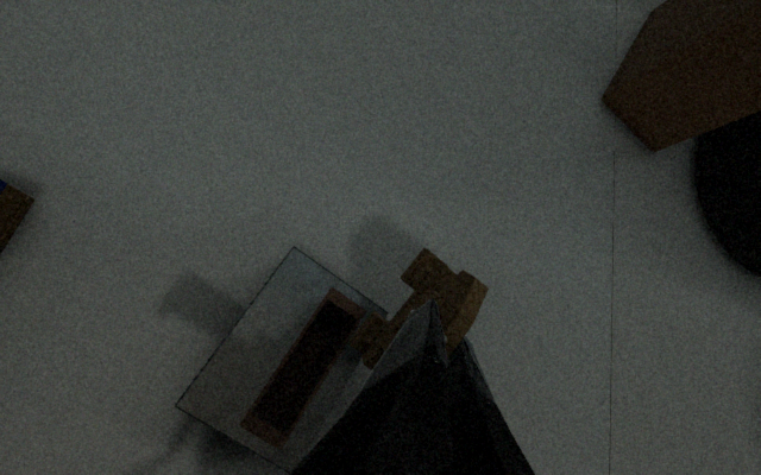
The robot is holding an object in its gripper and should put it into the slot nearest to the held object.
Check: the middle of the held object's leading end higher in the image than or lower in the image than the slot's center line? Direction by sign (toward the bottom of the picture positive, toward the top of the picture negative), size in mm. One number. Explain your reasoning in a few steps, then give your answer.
Leading end at [396, 301], slot at [307, 363]
Gap along the axis ≈ 18.2 mm
Pushed straight in, it lands at [380, 303]
Its miss has a component of 69.8 px toward the top of the picture
Scale that way ≈ 2.51 px/mm
Offset = 69.8 / 2.51 = 27.8 mm
=> -27.8
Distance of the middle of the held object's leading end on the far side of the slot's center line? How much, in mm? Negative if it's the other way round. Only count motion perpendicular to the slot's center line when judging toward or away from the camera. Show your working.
Leading end at [396, 301], slot at [307, 363]
Gap along the axis ≈ 18.2 mm
Pushed straight in, it lands at [380, 303]
Its miss has a component of 63.1 px to the far side
Scale that way ≈ 2.35 px/mm
Offset = 63.1 / 2.35 = 26.9 mm
=> 26.9
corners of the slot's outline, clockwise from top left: [327, 298], [357, 319], [285, 435], [251, 414]
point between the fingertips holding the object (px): [427, 318]
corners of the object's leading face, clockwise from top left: [424, 246], [444, 263], [370, 354], [348, 340]
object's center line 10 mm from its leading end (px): [404, 311]
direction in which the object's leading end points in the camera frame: [-0.22, -0.19, 0.96]
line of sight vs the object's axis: 26°
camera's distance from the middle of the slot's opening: 16.1 cm
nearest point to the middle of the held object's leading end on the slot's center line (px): [316, 369]
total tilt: 23°
